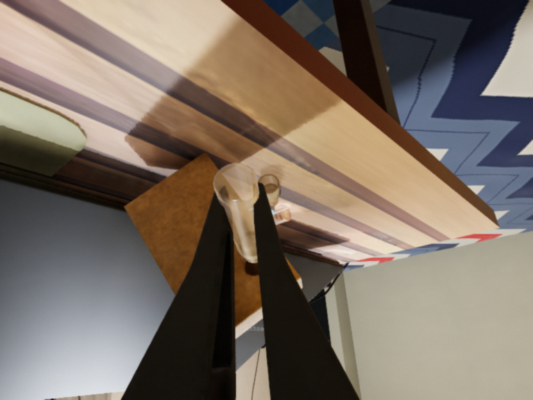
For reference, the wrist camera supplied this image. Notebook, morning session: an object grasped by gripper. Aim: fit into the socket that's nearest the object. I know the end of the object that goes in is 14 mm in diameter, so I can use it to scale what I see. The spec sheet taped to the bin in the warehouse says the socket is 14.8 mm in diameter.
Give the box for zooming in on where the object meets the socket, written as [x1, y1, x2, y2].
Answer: [200, 200, 300, 300]
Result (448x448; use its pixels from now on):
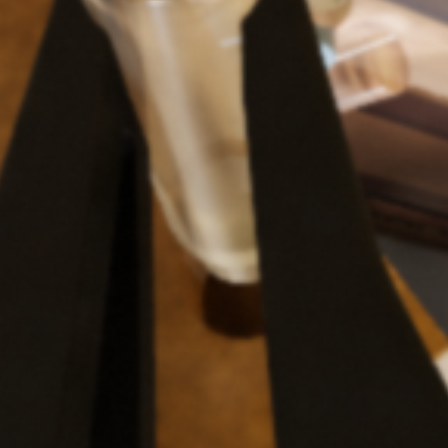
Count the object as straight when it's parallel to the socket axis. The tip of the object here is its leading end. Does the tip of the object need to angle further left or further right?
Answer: Further right
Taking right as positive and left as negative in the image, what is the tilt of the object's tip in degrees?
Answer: -4°
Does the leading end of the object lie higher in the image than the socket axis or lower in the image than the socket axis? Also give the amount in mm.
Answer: Higher, 3.3 mm
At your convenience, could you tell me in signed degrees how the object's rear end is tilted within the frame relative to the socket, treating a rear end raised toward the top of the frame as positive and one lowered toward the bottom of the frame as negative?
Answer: +5°
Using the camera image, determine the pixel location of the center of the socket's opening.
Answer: (246, 270)
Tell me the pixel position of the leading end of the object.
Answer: (244, 236)
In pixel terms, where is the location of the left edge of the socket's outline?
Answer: (178, 272)
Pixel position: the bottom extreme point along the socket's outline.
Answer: (245, 339)
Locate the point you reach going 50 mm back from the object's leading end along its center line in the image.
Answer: (193, 28)
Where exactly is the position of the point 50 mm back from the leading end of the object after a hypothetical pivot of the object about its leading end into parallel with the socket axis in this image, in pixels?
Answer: (146, 79)
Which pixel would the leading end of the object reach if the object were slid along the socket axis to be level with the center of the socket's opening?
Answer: (247, 241)
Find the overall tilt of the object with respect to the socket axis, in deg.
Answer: 6°
